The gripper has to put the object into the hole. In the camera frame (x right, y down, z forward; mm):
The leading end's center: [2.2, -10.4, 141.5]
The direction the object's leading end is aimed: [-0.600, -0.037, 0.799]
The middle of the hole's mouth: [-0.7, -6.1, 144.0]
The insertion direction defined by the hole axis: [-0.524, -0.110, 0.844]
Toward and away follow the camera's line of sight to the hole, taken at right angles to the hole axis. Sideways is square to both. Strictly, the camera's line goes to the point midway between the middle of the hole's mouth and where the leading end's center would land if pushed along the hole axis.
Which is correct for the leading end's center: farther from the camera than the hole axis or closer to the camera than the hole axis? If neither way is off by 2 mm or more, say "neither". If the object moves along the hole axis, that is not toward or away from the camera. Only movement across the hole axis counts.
neither
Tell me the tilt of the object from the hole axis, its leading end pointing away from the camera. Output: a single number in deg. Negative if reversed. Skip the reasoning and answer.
-5
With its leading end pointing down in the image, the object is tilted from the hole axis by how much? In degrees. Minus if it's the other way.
+4
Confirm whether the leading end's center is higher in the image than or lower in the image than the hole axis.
Higher
